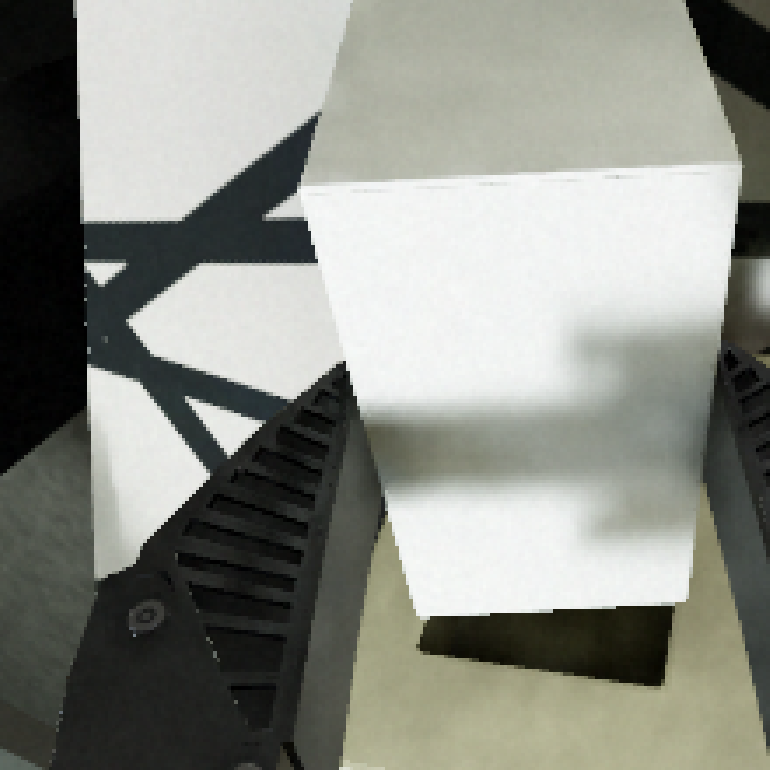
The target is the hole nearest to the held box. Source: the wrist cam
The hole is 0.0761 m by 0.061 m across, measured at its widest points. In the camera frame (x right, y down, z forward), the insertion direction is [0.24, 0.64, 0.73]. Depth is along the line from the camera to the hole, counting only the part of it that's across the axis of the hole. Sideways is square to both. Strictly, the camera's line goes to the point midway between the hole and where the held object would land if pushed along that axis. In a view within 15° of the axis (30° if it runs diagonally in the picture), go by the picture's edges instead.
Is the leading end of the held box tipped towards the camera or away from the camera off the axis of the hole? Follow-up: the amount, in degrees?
towards, 1 deg
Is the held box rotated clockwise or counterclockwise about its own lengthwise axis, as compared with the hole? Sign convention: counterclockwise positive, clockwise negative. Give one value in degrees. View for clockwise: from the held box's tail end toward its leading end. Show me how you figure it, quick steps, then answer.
Across its leading end, its midline runs from (427, 480) to (664, 466)
Matched to the hole, that would run from (433, 453) to (664, 494)
So it's rolled about 16° counterclockwise
Answer: 16
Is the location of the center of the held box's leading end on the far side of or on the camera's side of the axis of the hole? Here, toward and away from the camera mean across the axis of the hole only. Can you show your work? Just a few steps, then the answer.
Leading end at (546, 473), hole at (567, 520)
Gap along the axis ≈ 19.8 mm
Pushed straight in, it lands at (564, 512)
Its miss has a component of 8.5 px away from the camera
Scale that way ≈ 3.38 px/mm
Offset = 8.5 / 3.38 = 2.5 mm
Answer: far side
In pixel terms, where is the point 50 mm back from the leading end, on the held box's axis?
(536, 325)
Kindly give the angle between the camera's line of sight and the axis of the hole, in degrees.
31 deg
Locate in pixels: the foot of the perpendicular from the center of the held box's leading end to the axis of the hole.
(548, 481)
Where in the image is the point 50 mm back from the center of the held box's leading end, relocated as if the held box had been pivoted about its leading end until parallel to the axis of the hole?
(485, 347)
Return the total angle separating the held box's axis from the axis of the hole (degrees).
13 deg
